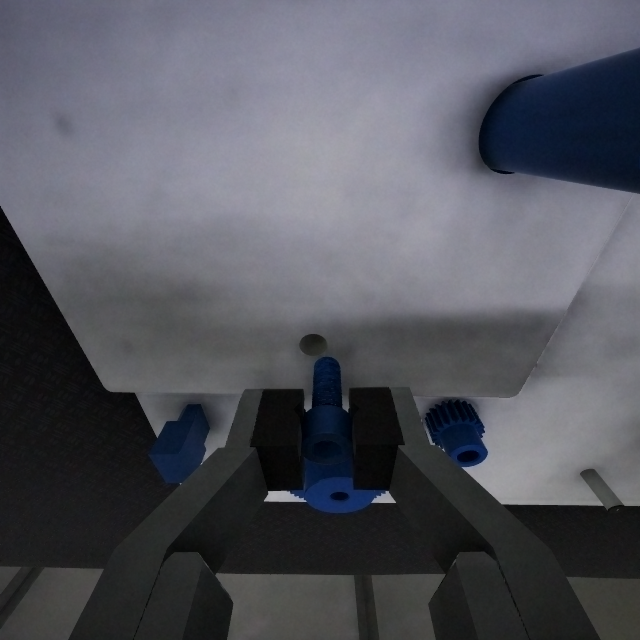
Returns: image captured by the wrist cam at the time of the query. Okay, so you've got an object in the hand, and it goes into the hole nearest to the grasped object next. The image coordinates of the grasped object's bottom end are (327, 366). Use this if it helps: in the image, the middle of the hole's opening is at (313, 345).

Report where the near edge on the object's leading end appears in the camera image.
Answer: (327, 356)
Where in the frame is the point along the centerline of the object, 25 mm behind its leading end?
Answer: (327, 439)
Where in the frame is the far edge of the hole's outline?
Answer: (313, 356)
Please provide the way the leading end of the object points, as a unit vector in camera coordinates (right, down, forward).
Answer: [0.02, -0.55, 0.83]
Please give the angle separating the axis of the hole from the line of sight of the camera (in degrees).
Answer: 38°
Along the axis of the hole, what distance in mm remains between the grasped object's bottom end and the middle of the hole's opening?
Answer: 6.2 mm
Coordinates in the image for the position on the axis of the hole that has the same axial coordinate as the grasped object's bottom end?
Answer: (312, 358)
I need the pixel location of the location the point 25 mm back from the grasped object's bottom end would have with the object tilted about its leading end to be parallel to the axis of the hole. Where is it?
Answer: (328, 438)
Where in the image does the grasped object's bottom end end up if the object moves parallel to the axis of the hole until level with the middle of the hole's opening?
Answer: (326, 353)
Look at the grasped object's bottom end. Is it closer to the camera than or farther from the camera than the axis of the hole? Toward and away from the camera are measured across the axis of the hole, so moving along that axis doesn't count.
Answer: farther
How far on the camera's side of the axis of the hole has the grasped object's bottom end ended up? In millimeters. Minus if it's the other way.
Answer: -3.4
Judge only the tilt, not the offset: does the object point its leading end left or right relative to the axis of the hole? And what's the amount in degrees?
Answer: right, 1°
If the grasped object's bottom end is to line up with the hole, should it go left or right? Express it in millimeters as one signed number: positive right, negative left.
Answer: -4.4
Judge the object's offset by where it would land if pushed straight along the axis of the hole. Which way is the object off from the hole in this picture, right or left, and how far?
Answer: Right, 4.4 mm
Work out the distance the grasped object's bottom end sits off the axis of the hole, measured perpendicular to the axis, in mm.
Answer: 5.6 mm
